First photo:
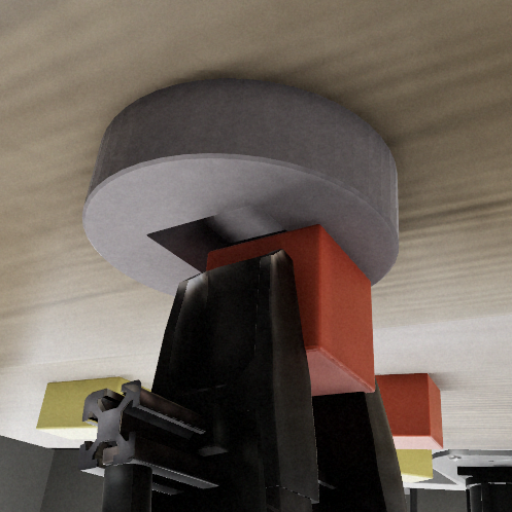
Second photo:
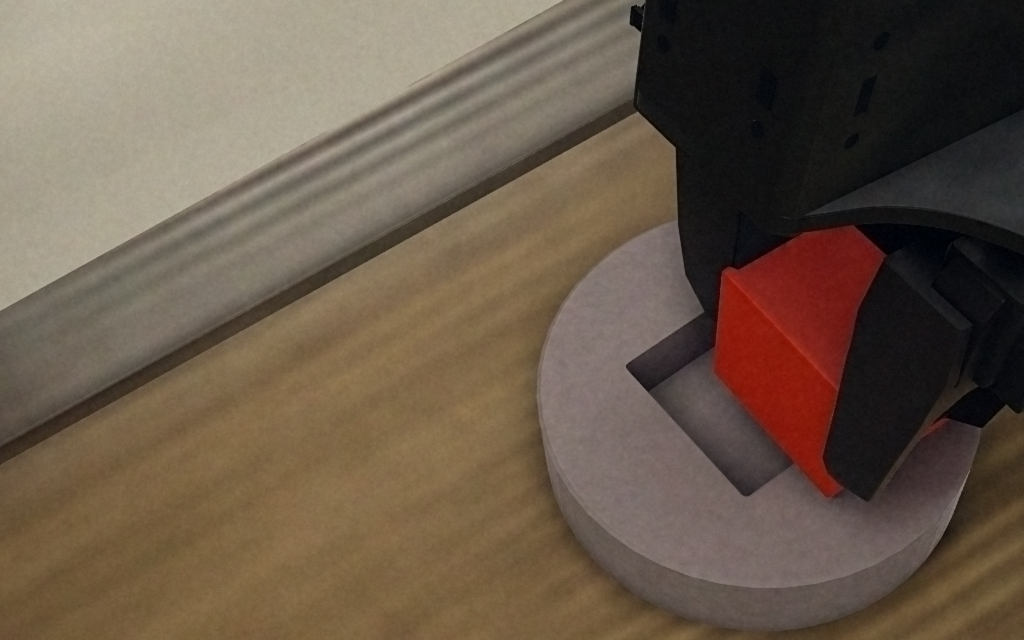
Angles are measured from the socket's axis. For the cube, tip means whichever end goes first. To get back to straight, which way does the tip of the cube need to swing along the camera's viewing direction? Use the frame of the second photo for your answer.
Away from the camera
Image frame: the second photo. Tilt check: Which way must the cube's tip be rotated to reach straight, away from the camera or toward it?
The tip must be rotated 2° away from the camera.
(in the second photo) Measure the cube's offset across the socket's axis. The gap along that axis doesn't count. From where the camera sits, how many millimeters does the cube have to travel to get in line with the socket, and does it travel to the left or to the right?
13.3 mm, to the left
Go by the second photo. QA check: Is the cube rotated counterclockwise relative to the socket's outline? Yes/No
No
